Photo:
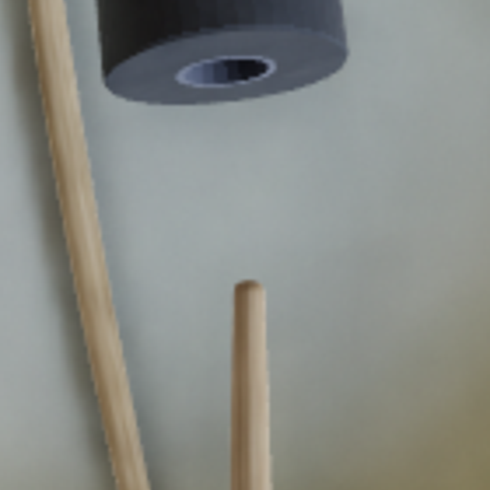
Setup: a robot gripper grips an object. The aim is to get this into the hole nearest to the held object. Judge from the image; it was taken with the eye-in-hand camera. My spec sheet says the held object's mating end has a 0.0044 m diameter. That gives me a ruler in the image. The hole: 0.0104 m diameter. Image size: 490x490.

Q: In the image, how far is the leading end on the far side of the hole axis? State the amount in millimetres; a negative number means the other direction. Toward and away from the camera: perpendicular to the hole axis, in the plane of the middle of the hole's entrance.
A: -2.0
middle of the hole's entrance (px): (226, 72)
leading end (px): (248, 280)
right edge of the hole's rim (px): (269, 67)
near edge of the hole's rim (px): (224, 59)
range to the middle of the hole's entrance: 10.1 cm
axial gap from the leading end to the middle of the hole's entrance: 26.5 mm
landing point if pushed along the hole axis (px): (224, 67)
